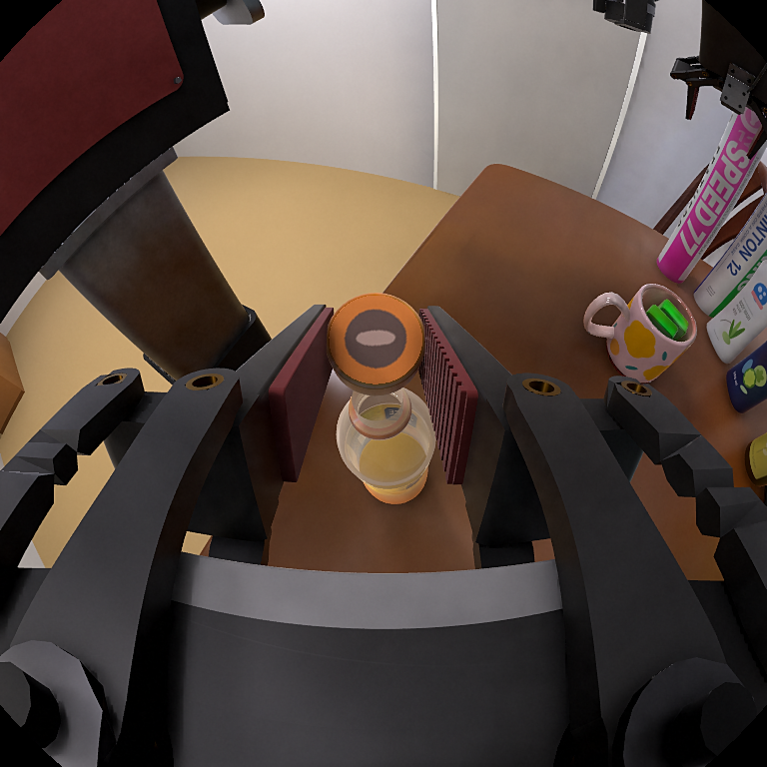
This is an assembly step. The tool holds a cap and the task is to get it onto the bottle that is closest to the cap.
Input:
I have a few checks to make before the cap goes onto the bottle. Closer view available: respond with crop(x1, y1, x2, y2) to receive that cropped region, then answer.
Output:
crop(280, 270, 510, 500)
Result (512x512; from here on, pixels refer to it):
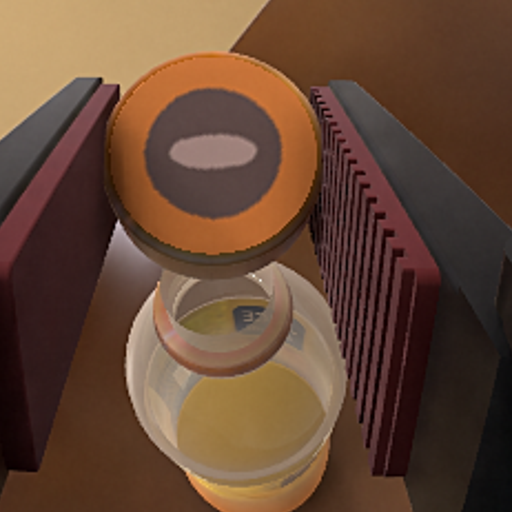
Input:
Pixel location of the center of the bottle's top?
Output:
(220, 300)
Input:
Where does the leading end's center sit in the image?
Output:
(213, 177)
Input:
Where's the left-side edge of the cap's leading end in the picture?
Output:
(111, 198)
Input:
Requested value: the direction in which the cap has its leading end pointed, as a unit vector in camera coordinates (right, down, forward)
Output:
[-0.02, 0.17, 0.98]
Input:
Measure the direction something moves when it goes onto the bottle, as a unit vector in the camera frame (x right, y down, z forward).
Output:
[0.08, 0.44, 0.90]
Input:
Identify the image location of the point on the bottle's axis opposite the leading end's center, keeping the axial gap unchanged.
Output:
(184, 141)
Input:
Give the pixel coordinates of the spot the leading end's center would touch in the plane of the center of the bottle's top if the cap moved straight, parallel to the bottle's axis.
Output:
(241, 328)
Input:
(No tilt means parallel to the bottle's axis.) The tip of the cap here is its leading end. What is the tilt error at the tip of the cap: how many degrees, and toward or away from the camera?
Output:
17° away from the camera
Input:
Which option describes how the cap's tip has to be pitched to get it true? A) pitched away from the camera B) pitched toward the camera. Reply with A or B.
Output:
B
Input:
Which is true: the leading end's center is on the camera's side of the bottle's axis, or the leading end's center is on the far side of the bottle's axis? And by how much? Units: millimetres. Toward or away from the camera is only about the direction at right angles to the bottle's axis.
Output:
Camera's side, 8 mm
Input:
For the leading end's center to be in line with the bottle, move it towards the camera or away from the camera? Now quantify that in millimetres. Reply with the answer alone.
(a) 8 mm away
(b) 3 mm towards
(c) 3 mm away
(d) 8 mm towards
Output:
a
